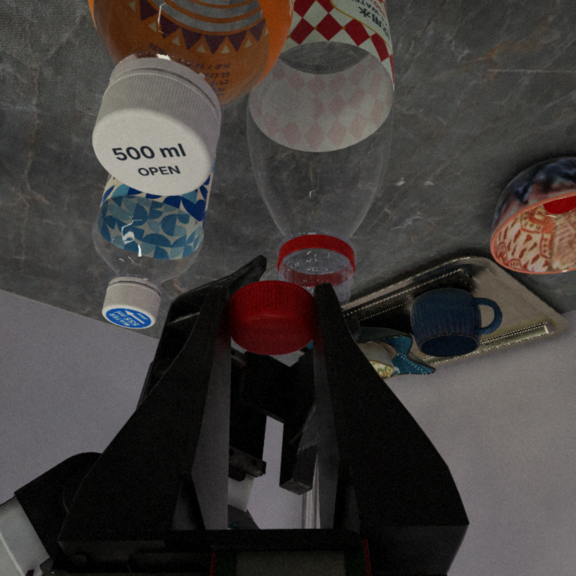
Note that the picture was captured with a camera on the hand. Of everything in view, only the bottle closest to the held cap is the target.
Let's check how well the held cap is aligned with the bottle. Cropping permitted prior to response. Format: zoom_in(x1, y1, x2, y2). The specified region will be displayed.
zoom_in(130, 180, 360, 410)
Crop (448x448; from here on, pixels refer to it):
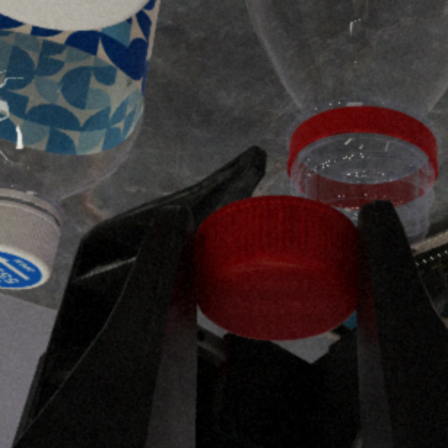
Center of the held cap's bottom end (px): (278, 243)
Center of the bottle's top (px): (360, 228)
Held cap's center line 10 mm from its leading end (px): (277, 292)
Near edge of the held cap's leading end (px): (277, 194)
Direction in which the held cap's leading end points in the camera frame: [-0.01, -0.81, 0.58]
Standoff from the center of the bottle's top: 5.6 mm
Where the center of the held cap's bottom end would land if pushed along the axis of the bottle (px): (280, 215)
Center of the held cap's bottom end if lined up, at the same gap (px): (360, 256)
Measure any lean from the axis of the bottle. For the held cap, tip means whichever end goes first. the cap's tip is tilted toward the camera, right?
no
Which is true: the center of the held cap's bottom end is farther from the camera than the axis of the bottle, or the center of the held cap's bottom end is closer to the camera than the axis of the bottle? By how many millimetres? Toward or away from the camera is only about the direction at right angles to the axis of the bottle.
Closer, 3.4 mm
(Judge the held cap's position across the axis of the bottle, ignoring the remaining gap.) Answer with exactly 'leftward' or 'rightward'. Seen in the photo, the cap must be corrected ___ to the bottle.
rightward
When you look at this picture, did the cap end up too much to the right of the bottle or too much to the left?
left
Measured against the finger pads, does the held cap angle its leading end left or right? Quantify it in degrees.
0°
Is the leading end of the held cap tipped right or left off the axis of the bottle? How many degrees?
Left, 3°
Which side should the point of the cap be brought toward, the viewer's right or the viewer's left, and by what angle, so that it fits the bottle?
The viewer's right, 3°
